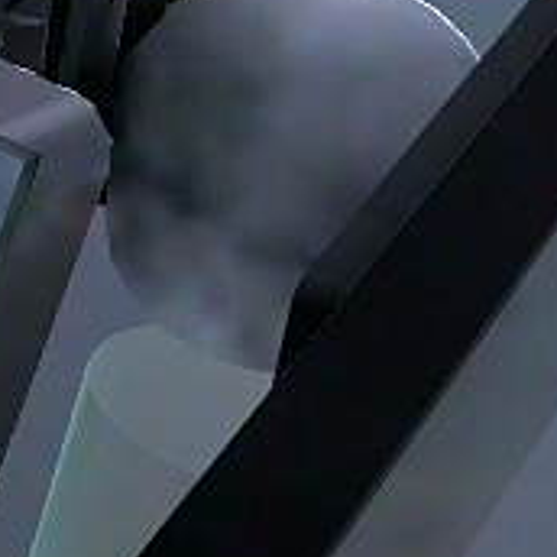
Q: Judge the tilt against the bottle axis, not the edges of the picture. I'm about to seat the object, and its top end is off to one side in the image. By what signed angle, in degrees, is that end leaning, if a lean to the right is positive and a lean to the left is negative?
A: -6°

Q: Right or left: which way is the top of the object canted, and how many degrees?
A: Left, 6 degrees

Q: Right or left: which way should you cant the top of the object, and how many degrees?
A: Right, 6 degrees

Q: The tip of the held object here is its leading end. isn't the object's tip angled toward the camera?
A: no

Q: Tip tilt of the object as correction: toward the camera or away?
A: As correction, the tip should be tilted 26° toward the camera.

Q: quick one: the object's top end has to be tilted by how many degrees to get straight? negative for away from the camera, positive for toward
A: -26°
